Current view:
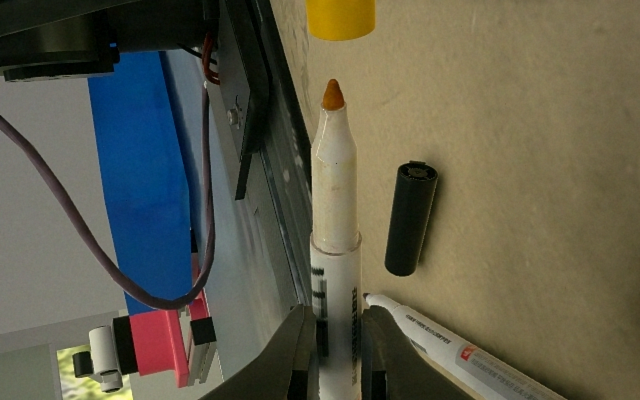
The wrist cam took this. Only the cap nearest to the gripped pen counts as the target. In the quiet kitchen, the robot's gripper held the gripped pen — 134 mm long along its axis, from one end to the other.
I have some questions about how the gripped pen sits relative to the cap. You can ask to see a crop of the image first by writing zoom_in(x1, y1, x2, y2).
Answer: zoom_in(160, 0, 470, 310)
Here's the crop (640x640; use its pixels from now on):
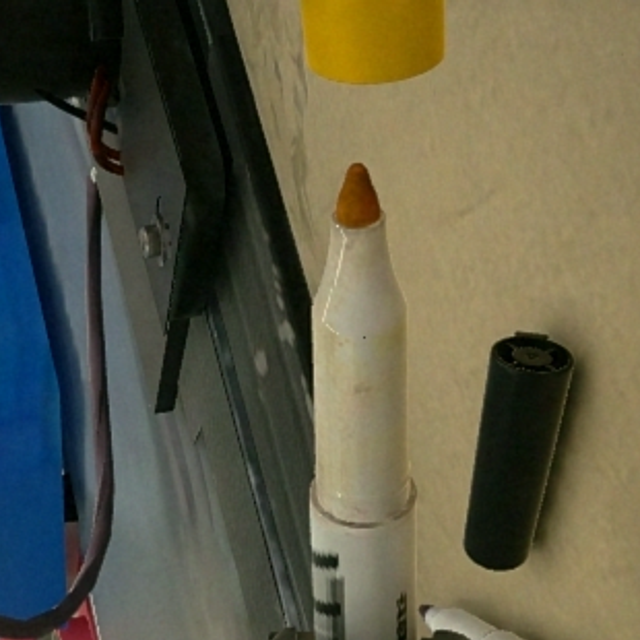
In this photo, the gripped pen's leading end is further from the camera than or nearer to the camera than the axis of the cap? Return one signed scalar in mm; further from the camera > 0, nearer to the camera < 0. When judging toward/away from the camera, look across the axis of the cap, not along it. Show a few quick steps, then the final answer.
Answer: Leading end at x=357, y=164, cap at x=376, y=56
Gap along the axis ≈ 6.0 mm
Pushed straight in, it lands at x=352, y=91
Its miss has a component of 32.2 px nearer to the camera
Scale that way ≈ 5.19 px/mm
Offset = 32.2 / 5.19 = 6.2 mm
So: -6.2
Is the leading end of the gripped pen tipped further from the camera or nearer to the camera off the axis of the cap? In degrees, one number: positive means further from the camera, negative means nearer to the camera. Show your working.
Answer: Leading end at x=357, y=164
50 mm back along its center line: x=365, y=613
If it were straight, that would be at x=394, y=631
The difference has a component of 18.8 px further from the camera
At about 7.22 px/mm, that's 18.8 / 7.22 = 2.6 mm
Its tail end leans asin(2.6 / 50) = 3° that way, so its leading end points nearer to the camera
So: -3
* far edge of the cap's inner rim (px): x=374, y=34
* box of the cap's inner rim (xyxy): [317, 34, 436, 81]
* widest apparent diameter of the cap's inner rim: 120 px
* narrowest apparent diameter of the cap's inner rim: 46 px
